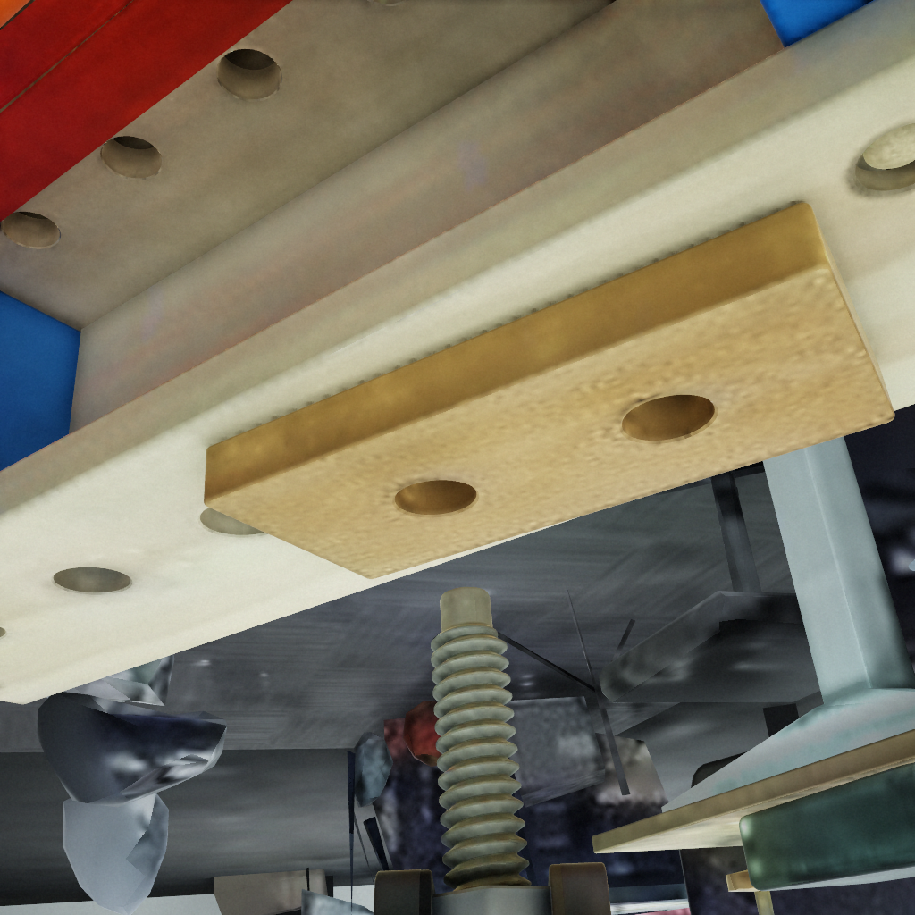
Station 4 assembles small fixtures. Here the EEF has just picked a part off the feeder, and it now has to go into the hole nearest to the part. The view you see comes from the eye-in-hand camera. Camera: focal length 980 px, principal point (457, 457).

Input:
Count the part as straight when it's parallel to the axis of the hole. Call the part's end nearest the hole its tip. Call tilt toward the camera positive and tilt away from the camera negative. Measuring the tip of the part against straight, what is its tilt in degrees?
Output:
-4.4°

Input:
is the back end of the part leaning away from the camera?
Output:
no

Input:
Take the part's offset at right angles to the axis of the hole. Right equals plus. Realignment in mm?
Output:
-3.1 mm

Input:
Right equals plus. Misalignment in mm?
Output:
3.1 mm

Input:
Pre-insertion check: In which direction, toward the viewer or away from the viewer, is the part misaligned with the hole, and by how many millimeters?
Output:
Away from the viewer, 5.9 mm

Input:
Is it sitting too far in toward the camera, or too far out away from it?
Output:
Too far out away from it

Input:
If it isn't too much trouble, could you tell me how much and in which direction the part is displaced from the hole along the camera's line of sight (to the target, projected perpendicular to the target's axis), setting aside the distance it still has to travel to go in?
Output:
5.9 mm away from the camera
